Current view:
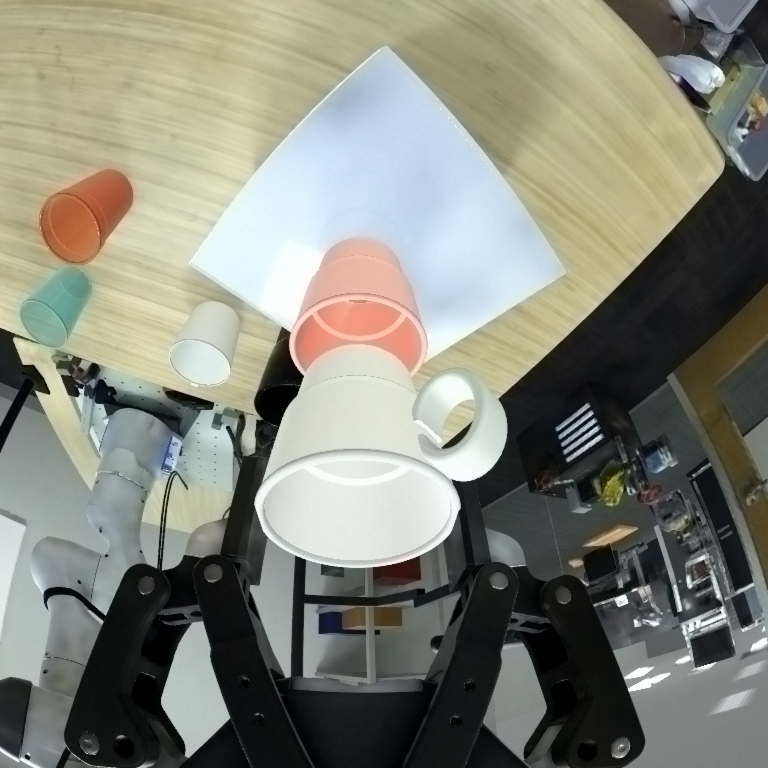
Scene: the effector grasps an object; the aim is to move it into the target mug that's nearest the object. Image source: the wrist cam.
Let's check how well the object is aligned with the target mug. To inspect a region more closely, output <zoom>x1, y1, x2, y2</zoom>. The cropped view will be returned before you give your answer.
<zoom>190, 210, 600, 620</zoom>
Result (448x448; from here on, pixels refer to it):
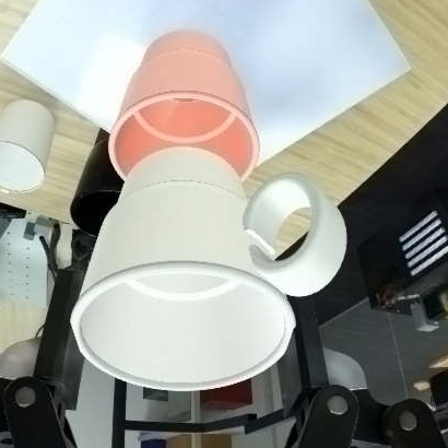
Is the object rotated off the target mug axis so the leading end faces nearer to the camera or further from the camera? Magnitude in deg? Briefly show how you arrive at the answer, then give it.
If it were straight, the object would be seen about 50° from end-on
It's seen about 38° from end-on
Its tail end leans 50 - 38 = 12° nearer to the camera, so its leading end points further from the camera
So: further, 12 deg
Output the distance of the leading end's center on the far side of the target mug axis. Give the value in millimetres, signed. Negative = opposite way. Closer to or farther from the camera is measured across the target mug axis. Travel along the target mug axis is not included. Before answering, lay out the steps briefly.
Leading end at (183, 196), target mug at (184, 155)
Gap along the axis ≈ 18.1 mm
Pushed straight in, it lands at (183, 163)
Its miss has a component of 8.0 px further from the camera
Scale that way ≈ 1.71 px/mm
Offset = 8.0 / 1.71 = 4.7 mm
So: 4.7
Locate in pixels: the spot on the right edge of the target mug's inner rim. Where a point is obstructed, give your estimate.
(253, 156)
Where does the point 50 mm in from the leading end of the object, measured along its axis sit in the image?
(182, 297)
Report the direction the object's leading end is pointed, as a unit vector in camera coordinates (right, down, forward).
[-0.05, -0.60, 0.80]
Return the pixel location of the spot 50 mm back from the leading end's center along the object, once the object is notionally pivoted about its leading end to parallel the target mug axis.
(182, 315)
